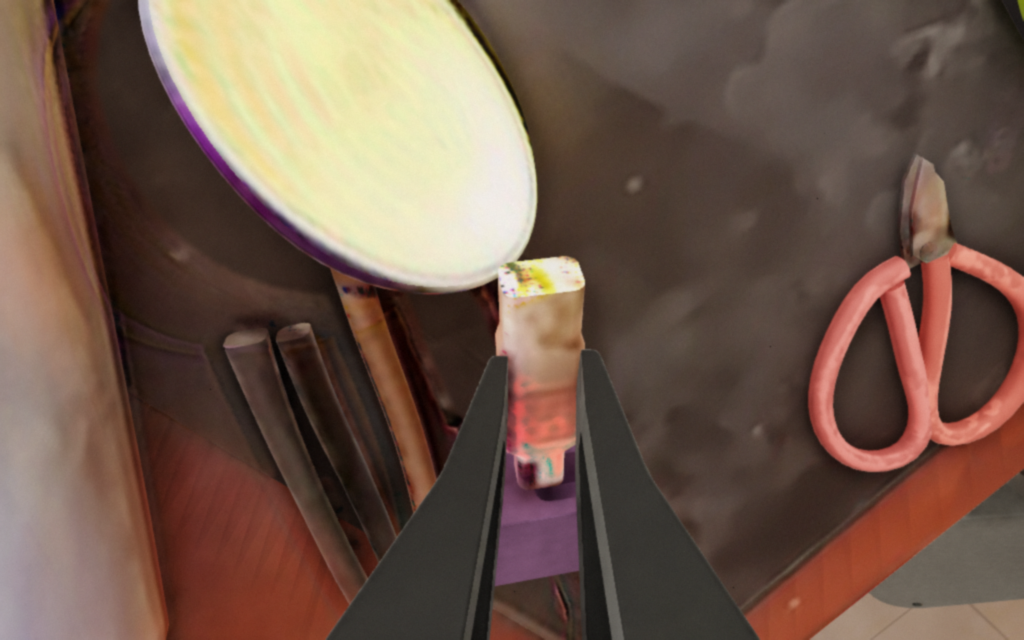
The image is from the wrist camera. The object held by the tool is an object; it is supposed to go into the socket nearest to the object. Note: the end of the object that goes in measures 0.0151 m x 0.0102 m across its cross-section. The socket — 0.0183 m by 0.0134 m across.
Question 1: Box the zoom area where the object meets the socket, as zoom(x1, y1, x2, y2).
zoom(380, 260, 690, 570)
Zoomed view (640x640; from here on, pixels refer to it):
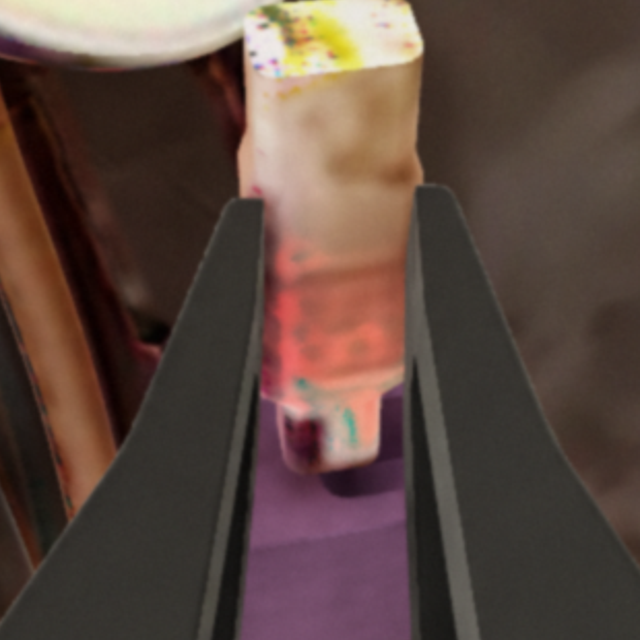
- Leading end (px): [327, 434]
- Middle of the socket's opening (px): [388, 443]
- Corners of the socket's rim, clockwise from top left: [303, 411], [446, 388], [477, 476], [326, 502]
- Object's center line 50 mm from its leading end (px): [326, 107]
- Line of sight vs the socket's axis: 36°
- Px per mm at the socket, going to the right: 8.3
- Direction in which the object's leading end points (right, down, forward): [0.03, 0.75, 0.66]
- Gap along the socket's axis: 7.2 mm
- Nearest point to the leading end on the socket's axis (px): [389, 406]
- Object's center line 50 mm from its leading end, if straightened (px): [323, 105]
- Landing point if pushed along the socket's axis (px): [327, 471]
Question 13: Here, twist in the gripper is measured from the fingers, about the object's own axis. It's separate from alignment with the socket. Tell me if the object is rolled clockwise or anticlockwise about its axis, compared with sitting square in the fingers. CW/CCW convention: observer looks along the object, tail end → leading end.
Anticlockwise
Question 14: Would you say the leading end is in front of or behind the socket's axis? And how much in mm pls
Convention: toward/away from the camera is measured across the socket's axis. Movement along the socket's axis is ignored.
In front, 4.3 mm
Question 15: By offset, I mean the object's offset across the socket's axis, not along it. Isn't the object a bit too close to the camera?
Yes
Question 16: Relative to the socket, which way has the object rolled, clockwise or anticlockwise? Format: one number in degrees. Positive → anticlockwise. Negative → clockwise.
-2
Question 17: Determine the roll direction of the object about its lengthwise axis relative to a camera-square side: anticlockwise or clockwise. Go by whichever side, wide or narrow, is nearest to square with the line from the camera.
Anticlockwise
